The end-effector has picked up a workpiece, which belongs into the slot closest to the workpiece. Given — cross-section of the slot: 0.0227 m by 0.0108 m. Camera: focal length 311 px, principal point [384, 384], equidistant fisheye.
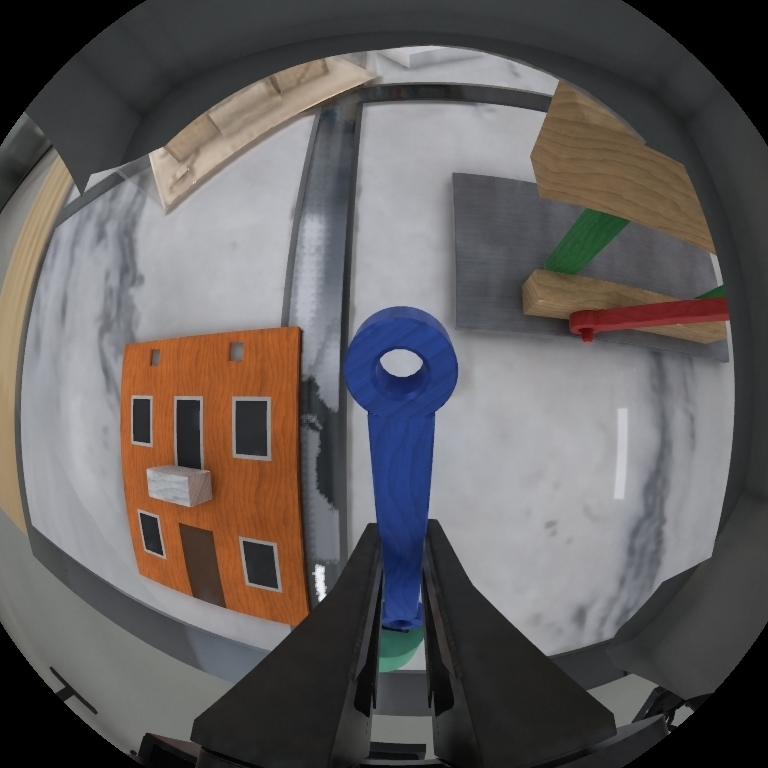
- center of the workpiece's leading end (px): [401, 621]
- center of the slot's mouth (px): [385, 620]
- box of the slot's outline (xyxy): [362, 608, 408, 631]
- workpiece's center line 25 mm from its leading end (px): [402, 605]
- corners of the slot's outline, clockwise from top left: [366, 608], [408, 614], [406, 631], [362, 624]
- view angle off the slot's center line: 23°
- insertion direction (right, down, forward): [-0.09, 0.91, 0.40]
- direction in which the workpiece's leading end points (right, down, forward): [0.04, 0.89, 0.46]
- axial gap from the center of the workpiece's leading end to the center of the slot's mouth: 3 mm
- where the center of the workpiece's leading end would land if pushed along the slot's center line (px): [401, 623]
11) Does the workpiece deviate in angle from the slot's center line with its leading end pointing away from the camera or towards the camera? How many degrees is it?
5° away
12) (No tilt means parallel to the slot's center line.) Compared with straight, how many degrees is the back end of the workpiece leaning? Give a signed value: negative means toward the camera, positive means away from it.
-5°
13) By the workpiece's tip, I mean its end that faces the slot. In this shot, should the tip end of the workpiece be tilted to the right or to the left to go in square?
It should be tilted to the left.
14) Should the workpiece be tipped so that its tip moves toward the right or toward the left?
Its tip should move toward the left.
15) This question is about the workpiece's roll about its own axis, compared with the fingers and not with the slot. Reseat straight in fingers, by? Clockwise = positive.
-3°
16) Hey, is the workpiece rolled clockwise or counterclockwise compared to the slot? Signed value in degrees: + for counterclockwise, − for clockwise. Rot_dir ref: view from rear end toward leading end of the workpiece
4
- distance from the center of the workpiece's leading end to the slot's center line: 8 mm
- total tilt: 8°
